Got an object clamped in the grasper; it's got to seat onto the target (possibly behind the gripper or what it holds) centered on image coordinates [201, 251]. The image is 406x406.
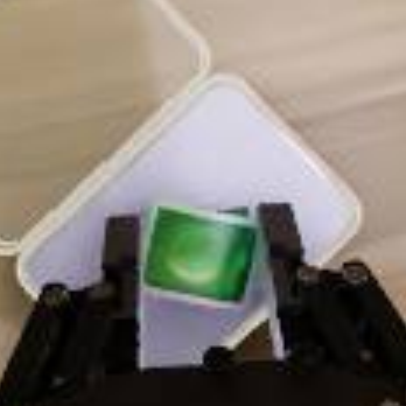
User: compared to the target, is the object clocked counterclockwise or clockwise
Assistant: clockwise
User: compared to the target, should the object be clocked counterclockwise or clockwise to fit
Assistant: counterclockwise
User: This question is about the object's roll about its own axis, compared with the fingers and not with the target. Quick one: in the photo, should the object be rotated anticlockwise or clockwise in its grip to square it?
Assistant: It should be rotated anticlockwise in its grip.
